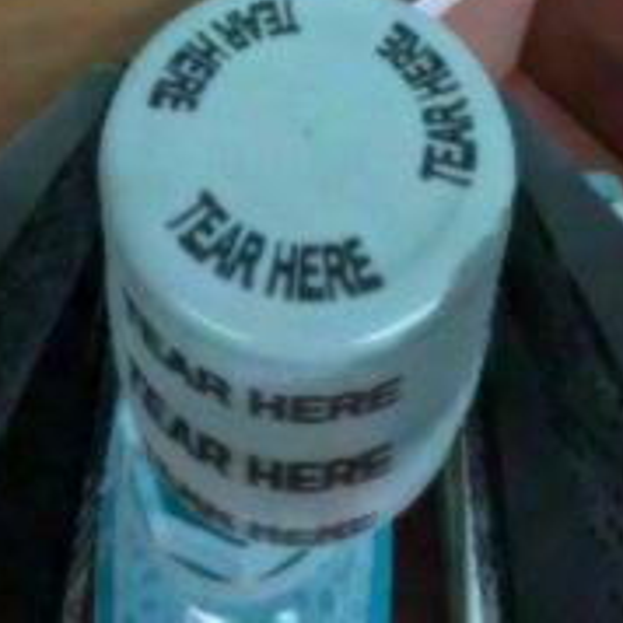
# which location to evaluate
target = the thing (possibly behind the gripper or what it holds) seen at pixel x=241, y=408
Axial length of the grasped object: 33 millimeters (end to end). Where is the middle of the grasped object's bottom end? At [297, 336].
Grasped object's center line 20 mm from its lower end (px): [304, 218]
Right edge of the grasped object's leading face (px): [466, 339]
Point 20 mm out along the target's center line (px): [235, 348]
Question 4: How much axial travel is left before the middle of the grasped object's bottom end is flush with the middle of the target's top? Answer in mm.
Can't tell exactly when looking along the axis: about 15 to 29 mm. A look from the side would settle it.
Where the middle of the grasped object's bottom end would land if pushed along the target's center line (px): [295, 410]
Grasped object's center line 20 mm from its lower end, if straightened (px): [300, 251]
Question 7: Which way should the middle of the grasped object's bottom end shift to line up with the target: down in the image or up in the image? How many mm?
0.2 mm up
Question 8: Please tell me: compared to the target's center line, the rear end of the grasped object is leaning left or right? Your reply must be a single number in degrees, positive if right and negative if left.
0.8
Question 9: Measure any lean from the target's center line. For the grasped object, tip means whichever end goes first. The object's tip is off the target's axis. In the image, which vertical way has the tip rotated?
Down
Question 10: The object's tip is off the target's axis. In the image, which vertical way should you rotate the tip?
Up
